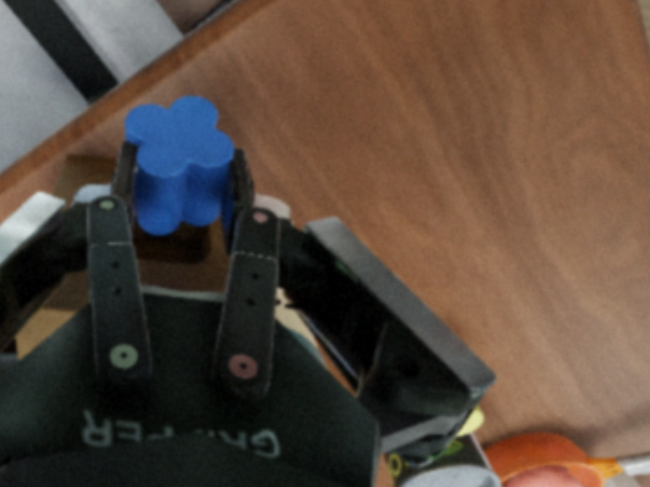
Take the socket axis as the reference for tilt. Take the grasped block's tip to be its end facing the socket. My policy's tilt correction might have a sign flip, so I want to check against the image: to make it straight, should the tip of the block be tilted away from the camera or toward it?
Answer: The tip should be tilted toward the camera.
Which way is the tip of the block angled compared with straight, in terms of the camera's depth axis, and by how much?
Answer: Away from the camera, 19°
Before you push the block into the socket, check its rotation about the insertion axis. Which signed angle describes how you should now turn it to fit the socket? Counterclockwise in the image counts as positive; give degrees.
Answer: -20°
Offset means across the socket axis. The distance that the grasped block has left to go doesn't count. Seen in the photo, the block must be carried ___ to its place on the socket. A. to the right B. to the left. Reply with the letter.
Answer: B
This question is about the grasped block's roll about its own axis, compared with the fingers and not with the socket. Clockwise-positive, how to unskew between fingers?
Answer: +20°
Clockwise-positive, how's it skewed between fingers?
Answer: -20°
